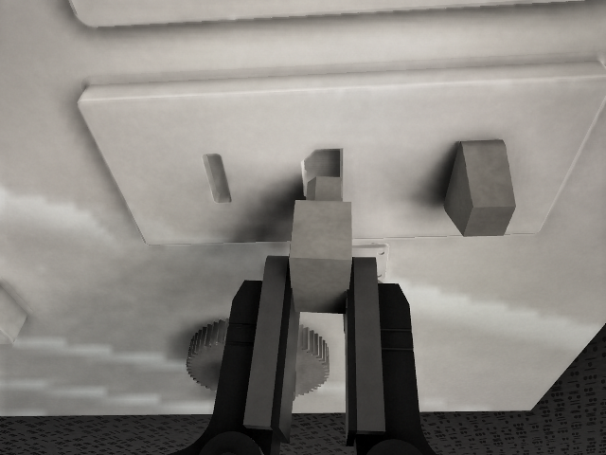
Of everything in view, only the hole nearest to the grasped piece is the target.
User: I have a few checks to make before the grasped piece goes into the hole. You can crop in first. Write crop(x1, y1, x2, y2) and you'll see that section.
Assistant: crop(160, 60, 410, 310)
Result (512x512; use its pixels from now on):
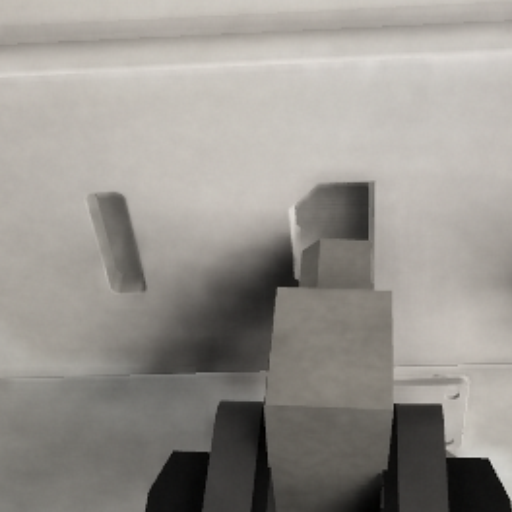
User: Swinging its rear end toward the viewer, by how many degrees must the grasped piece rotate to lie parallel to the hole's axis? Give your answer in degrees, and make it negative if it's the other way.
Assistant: 2
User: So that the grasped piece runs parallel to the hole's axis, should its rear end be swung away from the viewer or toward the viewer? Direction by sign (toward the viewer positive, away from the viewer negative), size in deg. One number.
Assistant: 2
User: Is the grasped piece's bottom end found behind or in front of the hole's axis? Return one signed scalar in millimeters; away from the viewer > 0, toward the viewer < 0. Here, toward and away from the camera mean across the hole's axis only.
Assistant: 2
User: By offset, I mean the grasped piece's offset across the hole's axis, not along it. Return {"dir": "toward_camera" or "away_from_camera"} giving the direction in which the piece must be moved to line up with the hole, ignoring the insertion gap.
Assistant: {"dir": "toward_camera"}
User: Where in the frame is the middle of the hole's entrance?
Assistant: [332, 243]
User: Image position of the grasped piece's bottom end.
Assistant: [335, 288]
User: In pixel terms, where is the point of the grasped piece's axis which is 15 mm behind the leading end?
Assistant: [331, 385]
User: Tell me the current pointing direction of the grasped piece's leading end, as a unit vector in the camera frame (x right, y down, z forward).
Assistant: [0.06, -0.76, 0.65]
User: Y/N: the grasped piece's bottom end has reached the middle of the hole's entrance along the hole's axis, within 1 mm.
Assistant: no
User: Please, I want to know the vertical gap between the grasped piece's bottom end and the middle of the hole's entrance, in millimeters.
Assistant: 6
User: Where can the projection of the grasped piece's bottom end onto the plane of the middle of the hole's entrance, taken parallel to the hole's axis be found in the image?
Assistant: [334, 257]
